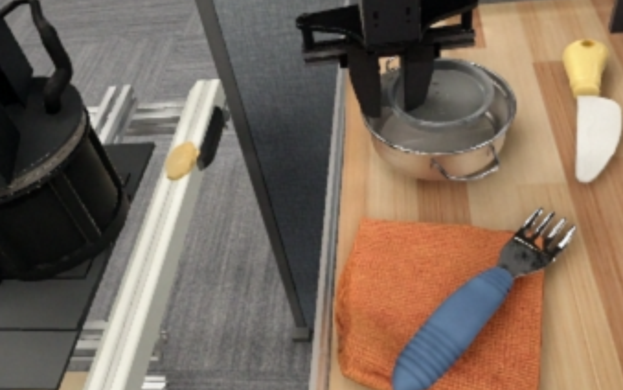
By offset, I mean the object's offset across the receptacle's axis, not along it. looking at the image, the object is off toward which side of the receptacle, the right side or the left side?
the right side
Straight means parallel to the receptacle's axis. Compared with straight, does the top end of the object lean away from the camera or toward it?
toward
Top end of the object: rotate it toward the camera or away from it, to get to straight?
Away
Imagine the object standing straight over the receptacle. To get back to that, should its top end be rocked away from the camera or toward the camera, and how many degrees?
Away from the camera, 3 degrees.
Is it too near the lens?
Yes
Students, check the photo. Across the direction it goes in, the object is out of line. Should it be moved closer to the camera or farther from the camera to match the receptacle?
Farther
